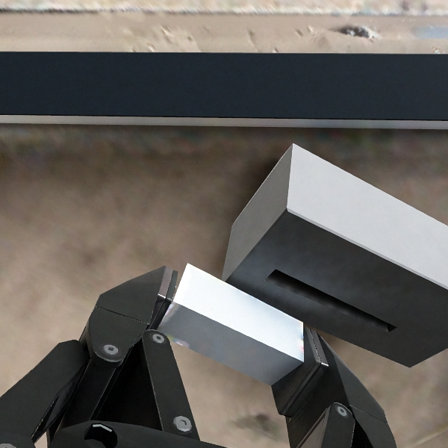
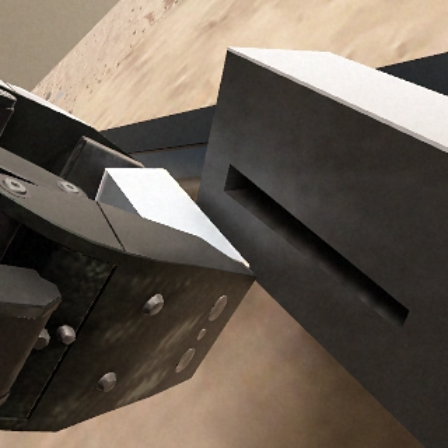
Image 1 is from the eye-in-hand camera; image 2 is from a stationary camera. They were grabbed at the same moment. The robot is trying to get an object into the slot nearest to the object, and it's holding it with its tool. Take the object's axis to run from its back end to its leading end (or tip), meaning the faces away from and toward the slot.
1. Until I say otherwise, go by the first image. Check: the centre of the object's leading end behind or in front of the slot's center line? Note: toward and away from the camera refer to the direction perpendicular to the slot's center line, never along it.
In front
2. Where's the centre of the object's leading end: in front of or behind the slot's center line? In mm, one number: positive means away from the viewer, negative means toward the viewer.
-4.9
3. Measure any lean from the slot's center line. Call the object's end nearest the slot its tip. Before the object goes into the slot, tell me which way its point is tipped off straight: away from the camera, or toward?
Away
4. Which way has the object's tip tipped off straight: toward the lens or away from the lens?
Away from the lens, by 9°.
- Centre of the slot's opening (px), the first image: [335, 302]
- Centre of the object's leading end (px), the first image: [246, 294]
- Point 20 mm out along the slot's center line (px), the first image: [335, 350]
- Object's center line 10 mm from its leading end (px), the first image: [243, 314]
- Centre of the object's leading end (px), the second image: [201, 212]
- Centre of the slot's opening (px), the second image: [300, 232]
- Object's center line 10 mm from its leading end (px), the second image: [166, 209]
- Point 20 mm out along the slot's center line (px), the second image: [218, 246]
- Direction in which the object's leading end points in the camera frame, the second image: [0.88, 0.07, 0.48]
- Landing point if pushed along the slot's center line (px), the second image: [211, 210]
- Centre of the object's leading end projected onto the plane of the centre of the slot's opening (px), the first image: [247, 287]
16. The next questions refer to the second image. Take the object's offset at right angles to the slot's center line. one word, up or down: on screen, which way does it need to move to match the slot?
down
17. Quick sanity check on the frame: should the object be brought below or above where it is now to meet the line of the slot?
Below
